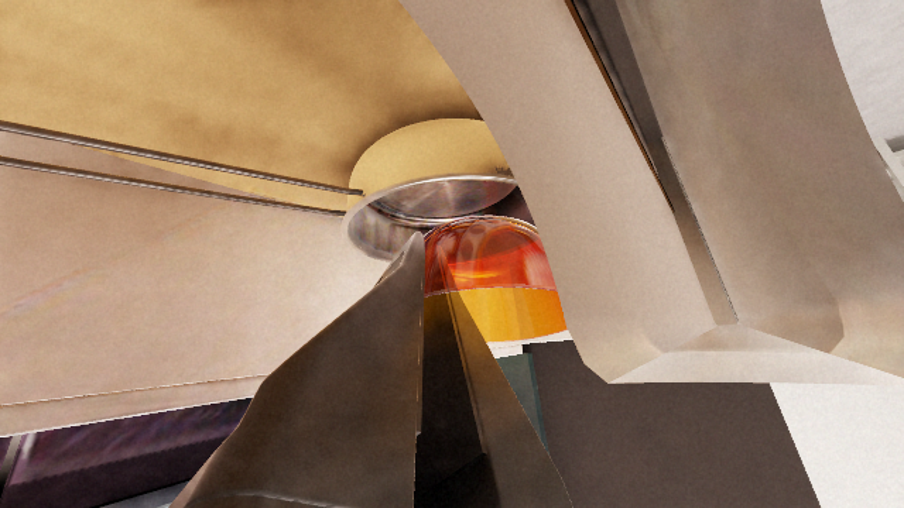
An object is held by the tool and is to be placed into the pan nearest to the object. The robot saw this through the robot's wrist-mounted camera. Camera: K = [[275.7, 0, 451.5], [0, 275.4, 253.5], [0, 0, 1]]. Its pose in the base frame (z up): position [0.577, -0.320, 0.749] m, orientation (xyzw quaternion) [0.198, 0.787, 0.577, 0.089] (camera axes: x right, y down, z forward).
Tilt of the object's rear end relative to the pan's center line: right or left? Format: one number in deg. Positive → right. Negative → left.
-3
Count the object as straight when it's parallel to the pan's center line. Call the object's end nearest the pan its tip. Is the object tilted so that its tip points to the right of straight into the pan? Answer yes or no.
yes
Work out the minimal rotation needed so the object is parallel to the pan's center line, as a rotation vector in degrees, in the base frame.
[-11, 1, 0]
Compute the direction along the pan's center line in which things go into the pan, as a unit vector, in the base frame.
[0.00, 0.00, -1.00]
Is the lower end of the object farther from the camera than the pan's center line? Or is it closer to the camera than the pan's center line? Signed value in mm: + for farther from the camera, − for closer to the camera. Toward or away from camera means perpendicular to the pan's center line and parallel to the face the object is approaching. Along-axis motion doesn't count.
-9.2
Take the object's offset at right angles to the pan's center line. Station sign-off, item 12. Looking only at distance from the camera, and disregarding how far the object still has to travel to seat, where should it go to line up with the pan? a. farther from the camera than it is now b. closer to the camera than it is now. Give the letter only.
a
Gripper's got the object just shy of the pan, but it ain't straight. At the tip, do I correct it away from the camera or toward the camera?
Toward
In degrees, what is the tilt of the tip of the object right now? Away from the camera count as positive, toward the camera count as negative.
+10°
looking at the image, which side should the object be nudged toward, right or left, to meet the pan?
left
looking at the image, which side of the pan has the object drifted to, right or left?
right
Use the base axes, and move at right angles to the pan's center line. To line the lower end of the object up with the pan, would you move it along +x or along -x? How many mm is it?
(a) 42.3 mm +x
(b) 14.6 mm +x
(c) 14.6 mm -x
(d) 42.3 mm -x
b
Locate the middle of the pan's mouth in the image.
(451, 237)
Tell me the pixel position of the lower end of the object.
(479, 247)
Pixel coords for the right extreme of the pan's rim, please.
(550, 225)
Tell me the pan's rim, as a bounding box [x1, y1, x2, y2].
[348, 181, 552, 265]
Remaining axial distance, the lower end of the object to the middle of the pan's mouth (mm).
10.3 mm
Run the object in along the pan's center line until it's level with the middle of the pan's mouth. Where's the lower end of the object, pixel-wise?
(476, 226)
